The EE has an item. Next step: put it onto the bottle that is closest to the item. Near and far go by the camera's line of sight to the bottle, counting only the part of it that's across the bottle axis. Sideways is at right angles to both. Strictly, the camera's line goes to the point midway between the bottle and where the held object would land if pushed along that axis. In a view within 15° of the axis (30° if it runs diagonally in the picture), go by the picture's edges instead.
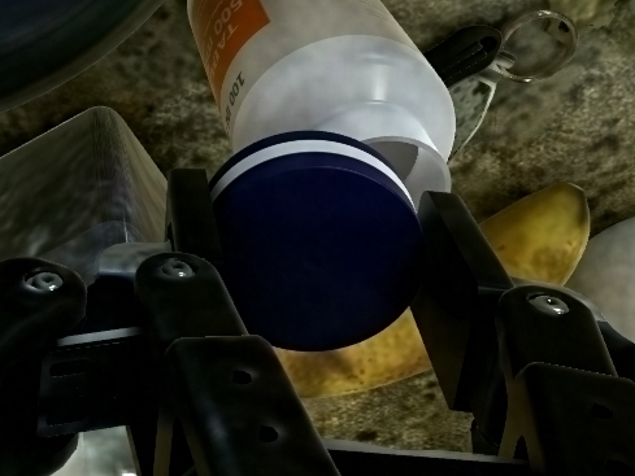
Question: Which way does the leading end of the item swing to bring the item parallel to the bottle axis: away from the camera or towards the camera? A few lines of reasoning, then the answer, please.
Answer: Leading end at [303, 224]
10 mm back along its center line: [309, 253]
If it were straight, that would be at [317, 259]
The difference has a component of 8.0 px towards the camera
At about 4.12 px/mm, that's 8.0 / 4.12 = 1.9 mm
Its back end leans asin(1.9 / 10) = 11° that way, so its leading end points away from the camera
Answer: towards
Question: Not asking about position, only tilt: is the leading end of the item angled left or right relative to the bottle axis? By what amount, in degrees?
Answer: right, 4°
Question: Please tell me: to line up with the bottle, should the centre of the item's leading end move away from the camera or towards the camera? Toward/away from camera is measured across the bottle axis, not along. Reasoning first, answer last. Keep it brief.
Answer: Leading end at [303, 224], bottle at [375, 198]
Gap along the axis ≈ 15.7 mm
Pushed straight on, it lands at [283, 176]
Its miss has a component of 56.6 px towards the camera
Scale that way ≈ 3.73 px/mm
Offset = 56.6 / 3.73 = 15.2 mm
Answer: away
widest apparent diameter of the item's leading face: 216 px
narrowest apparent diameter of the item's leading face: 182 px
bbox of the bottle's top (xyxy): [300, 135, 451, 256]
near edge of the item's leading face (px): [262, 137]
